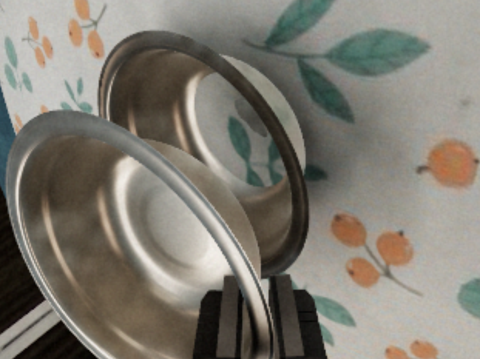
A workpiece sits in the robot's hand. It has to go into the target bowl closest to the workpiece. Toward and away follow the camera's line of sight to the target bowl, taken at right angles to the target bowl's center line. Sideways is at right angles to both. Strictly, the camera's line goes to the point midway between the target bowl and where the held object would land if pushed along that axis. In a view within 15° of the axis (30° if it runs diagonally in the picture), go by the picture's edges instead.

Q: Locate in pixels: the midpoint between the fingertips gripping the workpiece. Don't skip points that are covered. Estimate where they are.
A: (257, 307)
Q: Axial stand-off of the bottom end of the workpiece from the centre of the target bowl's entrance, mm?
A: 21.0 mm
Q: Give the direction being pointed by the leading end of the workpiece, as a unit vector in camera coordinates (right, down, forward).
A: [0.47, -0.33, 0.82]
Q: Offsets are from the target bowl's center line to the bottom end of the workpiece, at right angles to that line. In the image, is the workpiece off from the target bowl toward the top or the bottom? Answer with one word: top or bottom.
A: bottom
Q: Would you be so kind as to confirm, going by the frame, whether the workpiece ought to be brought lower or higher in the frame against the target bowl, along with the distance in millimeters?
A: Higher, 19.7 mm
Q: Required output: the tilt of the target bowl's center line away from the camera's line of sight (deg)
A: 56.6
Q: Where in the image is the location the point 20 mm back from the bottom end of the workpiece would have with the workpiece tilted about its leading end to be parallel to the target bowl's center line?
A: (146, 253)
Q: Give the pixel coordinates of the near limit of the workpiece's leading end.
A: (229, 193)
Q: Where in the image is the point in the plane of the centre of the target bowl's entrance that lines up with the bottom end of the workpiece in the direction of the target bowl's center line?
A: (209, 202)
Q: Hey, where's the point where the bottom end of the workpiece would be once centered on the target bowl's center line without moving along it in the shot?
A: (152, 191)
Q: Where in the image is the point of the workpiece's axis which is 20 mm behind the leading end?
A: (150, 250)
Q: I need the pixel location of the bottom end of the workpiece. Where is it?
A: (178, 227)
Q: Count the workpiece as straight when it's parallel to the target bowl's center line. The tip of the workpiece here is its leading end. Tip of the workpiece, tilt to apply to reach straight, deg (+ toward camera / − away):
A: 13.2°
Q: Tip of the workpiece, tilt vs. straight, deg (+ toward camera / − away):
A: -13.2°
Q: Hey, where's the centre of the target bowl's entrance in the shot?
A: (184, 168)
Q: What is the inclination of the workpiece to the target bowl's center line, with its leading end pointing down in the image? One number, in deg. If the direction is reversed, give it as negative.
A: 0.5
